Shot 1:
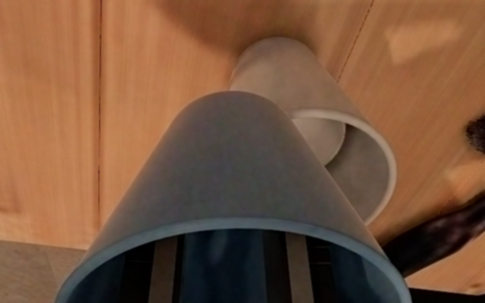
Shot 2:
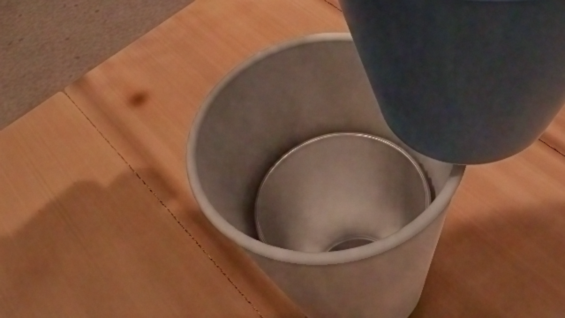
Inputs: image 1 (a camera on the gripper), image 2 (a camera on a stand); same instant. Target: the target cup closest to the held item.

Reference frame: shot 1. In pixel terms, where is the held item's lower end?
[232, 145]

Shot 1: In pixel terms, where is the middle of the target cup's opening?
[296, 193]

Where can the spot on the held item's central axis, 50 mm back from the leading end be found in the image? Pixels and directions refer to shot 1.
[232, 243]

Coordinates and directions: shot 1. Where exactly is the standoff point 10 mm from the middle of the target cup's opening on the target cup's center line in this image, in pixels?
[299, 210]

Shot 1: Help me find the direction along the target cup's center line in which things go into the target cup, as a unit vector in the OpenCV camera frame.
[-0.03, -0.66, 0.75]

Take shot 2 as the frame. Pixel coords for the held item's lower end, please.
[463, 98]

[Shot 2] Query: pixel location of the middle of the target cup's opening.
[321, 132]

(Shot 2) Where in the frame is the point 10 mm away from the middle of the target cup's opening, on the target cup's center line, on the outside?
[315, 112]

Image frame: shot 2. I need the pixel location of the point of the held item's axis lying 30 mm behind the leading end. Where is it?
[472, 28]

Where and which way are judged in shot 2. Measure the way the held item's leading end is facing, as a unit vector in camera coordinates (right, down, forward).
[0.16, 0.55, 0.82]

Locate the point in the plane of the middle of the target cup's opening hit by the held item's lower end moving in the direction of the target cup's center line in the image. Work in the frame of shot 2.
[463, 108]

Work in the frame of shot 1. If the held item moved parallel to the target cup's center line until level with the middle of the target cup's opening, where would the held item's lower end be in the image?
[232, 137]

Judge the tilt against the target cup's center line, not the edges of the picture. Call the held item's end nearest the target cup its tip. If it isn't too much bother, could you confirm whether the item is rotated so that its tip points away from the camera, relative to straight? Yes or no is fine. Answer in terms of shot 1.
Yes

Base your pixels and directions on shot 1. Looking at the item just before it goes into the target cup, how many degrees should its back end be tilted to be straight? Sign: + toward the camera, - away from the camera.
-4°

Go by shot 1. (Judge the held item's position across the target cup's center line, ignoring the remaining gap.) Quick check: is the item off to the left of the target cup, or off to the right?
It's off to the left.

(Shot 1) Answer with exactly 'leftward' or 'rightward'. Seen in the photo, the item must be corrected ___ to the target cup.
rightward

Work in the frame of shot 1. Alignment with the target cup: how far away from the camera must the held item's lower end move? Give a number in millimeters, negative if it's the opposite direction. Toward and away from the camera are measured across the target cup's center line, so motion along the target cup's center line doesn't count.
38

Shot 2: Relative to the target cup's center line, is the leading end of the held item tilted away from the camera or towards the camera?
Away
